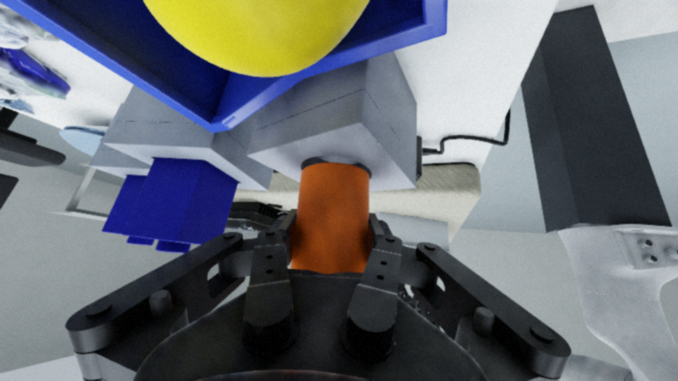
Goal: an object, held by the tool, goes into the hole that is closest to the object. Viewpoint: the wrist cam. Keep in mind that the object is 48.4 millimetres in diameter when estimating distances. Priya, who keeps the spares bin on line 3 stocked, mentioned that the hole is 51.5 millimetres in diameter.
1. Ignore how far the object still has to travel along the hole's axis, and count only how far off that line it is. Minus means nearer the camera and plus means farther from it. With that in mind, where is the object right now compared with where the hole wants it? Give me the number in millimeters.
-4.9 mm

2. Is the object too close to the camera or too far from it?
Too close

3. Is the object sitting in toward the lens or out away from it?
in

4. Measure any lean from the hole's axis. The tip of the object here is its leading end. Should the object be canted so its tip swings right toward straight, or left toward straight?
Right

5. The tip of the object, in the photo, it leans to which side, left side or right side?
left

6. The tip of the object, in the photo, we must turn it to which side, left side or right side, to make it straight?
right
